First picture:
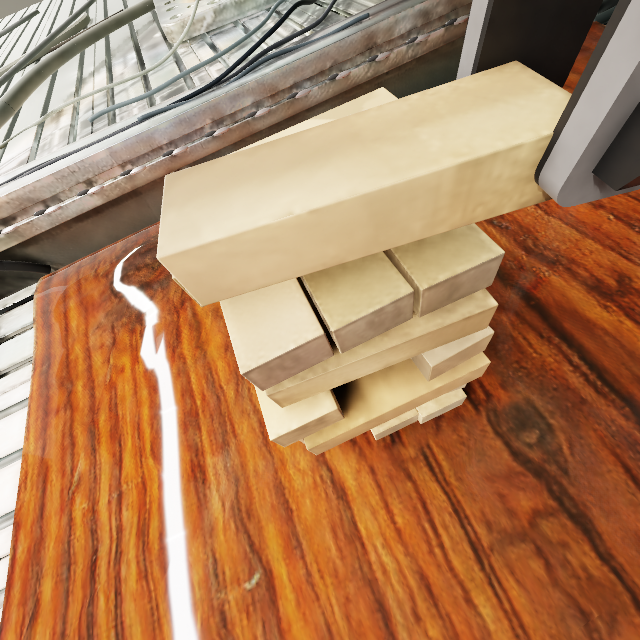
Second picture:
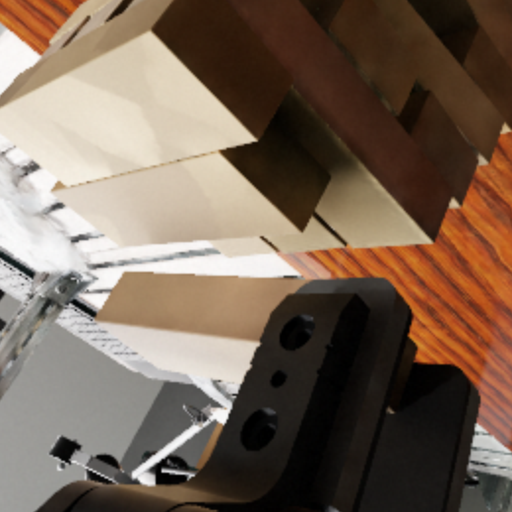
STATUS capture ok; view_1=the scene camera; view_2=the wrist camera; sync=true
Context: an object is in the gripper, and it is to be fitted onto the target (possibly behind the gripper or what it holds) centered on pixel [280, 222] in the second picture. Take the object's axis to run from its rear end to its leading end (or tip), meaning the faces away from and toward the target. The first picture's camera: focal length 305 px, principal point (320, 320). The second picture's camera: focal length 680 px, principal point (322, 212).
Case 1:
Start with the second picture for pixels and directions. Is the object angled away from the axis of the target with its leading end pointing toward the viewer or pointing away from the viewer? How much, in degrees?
1° away
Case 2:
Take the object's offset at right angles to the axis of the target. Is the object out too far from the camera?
No
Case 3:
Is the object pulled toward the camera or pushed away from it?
pulled
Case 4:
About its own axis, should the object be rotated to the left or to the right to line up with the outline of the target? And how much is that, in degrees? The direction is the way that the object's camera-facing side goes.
5° left
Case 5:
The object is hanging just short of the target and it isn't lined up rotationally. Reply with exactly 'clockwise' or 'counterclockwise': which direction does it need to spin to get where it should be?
counterclockwise
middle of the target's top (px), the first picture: (351, 280)
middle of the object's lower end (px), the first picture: (359, 215)
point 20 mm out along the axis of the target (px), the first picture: (340, 227)
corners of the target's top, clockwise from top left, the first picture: (298, 266), (376, 235), (414, 296), (323, 332)
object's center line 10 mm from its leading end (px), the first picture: (355, 173)
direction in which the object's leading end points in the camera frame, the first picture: [0.19, 0.51, 0.84]
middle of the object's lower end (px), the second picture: (256, 304)
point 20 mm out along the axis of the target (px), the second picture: (244, 290)
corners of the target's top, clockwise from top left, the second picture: (215, 194), (285, 186), (347, 252), (277, 253)
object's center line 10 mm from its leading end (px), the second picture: (237, 343)
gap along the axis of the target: 0.0225 m
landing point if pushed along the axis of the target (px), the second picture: (297, 225)
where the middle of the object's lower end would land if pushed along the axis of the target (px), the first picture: (368, 278)
